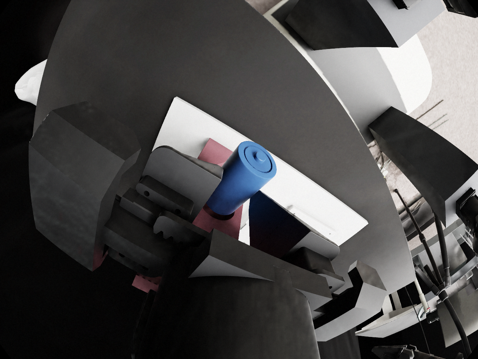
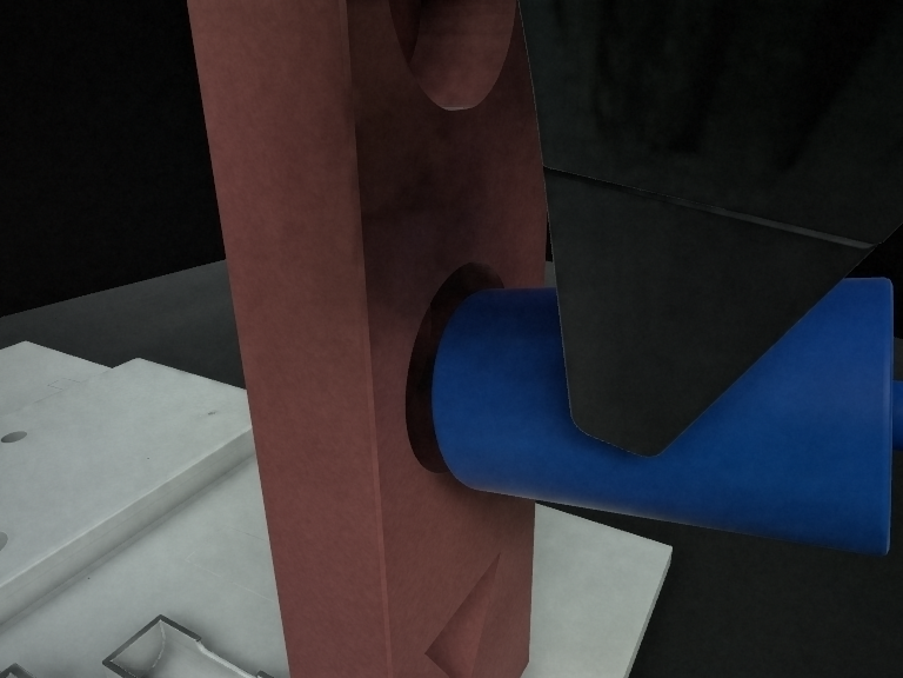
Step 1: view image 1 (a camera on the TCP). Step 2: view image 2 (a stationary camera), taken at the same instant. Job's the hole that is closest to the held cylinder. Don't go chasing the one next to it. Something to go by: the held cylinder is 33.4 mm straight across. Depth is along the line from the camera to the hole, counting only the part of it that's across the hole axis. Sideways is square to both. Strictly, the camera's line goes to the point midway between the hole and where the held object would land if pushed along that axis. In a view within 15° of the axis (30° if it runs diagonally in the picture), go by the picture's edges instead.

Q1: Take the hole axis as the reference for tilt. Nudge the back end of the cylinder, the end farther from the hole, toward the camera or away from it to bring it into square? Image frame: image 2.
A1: Away from it
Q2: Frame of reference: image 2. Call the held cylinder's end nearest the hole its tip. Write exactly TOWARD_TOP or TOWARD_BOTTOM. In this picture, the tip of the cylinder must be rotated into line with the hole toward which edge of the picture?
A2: TOWARD_TOP
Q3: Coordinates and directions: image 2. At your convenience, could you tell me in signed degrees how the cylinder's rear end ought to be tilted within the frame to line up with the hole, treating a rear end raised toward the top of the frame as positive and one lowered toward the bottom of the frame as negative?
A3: -9°
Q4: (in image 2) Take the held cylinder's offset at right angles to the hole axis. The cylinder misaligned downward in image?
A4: Yes
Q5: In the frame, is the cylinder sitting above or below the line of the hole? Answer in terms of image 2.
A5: Below
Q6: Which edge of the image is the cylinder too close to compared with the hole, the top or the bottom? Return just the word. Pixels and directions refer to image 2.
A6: bottom
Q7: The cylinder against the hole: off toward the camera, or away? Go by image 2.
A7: away
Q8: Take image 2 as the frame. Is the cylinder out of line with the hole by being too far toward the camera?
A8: No
